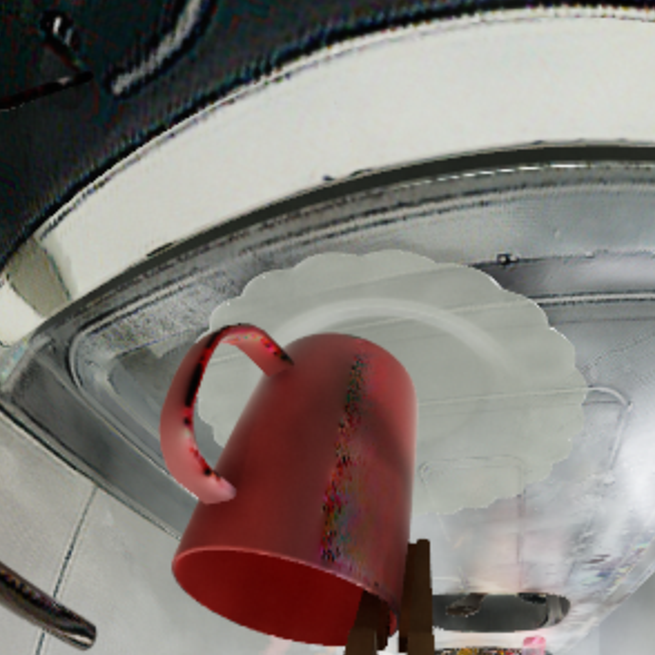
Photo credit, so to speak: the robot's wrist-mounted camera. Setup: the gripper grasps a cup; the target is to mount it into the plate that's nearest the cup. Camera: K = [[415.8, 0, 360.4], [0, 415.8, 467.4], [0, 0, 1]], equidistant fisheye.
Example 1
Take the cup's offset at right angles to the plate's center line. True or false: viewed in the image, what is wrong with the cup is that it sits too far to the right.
False
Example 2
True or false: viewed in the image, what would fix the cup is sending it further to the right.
True
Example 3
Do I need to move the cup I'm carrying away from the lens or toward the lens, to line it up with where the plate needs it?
I need to move it away from the lens.
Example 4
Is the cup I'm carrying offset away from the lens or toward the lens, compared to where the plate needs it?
It's offset toward the lens.
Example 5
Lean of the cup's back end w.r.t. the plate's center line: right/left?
Left
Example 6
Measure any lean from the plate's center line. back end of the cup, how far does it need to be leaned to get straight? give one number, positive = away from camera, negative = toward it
+10.2°
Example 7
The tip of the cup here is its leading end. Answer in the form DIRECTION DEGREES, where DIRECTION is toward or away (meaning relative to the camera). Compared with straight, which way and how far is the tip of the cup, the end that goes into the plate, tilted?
away 10.2
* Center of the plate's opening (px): (383, 430)
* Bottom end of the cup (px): (339, 396)
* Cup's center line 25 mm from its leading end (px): (328, 432)
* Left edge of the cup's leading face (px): (265, 384)
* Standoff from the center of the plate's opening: 7.4 mm
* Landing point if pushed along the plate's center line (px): (341, 384)
